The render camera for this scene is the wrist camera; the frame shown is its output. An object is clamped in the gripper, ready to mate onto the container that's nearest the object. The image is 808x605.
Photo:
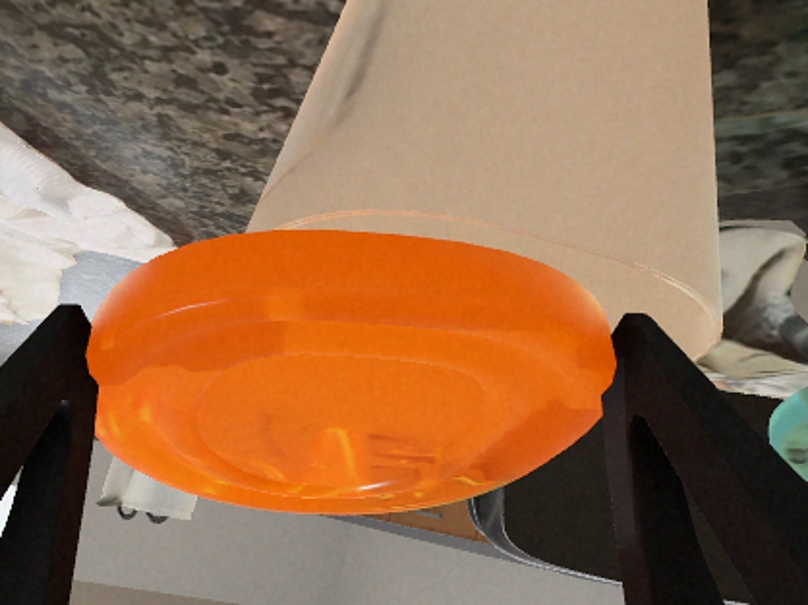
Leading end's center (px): (325, 404)
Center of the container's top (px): (423, 339)
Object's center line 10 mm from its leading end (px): (324, 448)
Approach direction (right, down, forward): [0.23, -0.92, 0.31]
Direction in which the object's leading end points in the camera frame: [0.04, -0.86, 0.50]
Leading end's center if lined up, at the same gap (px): (408, 420)
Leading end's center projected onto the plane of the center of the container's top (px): (343, 328)
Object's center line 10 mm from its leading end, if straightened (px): (315, 449)
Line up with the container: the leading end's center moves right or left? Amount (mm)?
Right, 18.3 mm
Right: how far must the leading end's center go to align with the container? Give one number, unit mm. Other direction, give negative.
18.3
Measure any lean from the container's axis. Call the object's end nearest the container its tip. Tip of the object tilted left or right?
Left
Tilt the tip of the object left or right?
Right
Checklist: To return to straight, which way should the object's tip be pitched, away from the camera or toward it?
The tip should be pitched 11° toward the camera.
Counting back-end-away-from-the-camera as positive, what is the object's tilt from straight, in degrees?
-11 degrees
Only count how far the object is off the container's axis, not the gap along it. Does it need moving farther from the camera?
No.
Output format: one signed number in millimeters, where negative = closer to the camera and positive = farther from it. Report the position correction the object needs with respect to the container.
-4.1
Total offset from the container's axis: 18.7 mm
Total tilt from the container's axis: 16°
